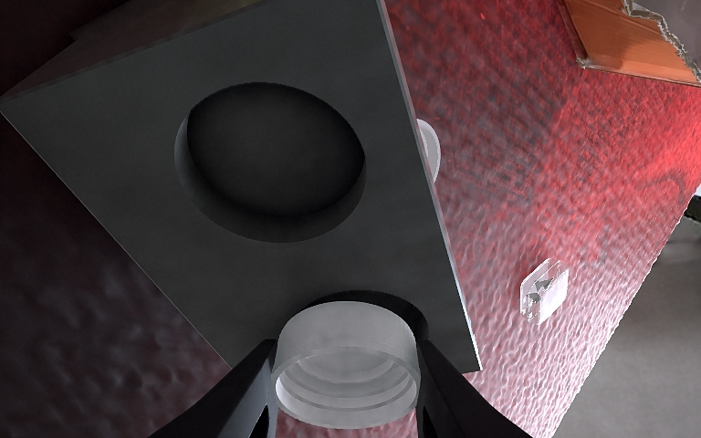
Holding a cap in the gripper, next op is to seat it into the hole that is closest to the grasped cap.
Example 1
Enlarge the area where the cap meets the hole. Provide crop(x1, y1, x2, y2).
crop(220, 168, 490, 438)
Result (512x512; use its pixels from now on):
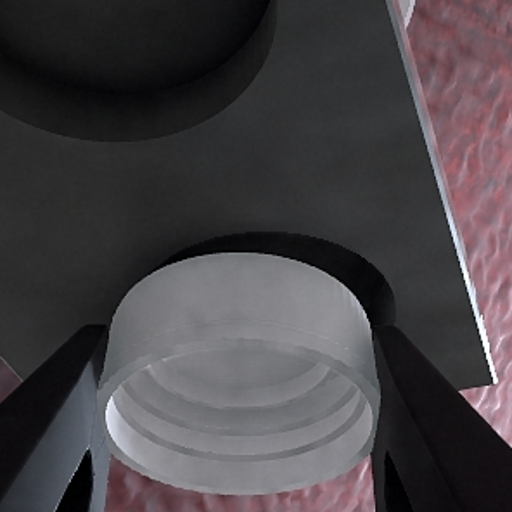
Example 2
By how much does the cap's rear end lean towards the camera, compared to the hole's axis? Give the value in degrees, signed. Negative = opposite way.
0
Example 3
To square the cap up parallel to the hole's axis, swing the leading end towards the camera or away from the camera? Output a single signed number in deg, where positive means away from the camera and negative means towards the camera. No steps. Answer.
0
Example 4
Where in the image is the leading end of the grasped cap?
(241, 328)
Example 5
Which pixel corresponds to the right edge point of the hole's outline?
(395, 318)
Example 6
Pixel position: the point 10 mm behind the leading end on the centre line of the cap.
(239, 397)
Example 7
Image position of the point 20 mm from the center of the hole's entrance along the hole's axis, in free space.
(267, 464)
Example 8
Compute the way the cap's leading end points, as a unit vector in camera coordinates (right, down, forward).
[0.01, -0.64, 0.77]
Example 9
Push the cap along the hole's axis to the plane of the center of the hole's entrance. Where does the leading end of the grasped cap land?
(241, 318)
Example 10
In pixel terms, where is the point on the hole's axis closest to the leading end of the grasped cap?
(264, 329)
